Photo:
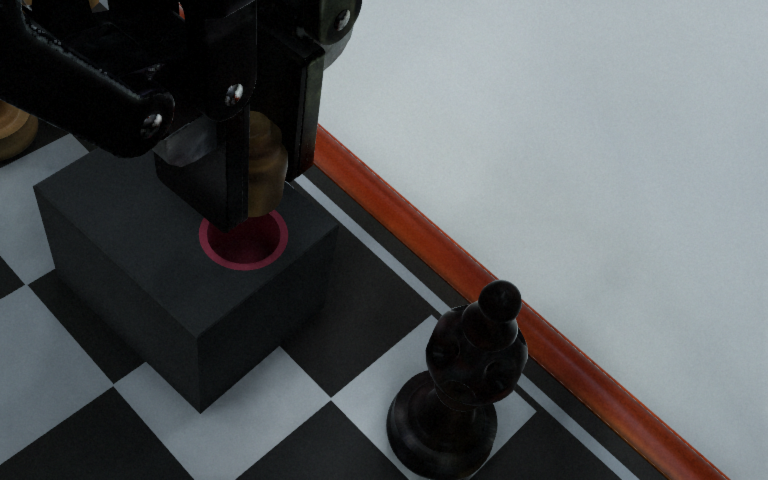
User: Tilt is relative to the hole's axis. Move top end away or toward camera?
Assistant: away

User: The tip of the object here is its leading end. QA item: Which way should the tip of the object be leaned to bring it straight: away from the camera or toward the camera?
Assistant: The tip should be leaned 2° toward the camera.

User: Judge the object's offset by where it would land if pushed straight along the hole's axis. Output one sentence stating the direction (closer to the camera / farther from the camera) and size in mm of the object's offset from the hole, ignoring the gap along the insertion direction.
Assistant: The object is 3.1 mm farther from the camera.

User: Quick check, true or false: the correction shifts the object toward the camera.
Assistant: True

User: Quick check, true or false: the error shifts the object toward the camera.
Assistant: False

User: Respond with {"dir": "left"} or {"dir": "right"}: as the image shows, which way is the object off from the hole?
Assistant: {"dir": "right"}

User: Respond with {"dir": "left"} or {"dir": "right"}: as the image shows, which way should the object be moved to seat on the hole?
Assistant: {"dir": "left"}
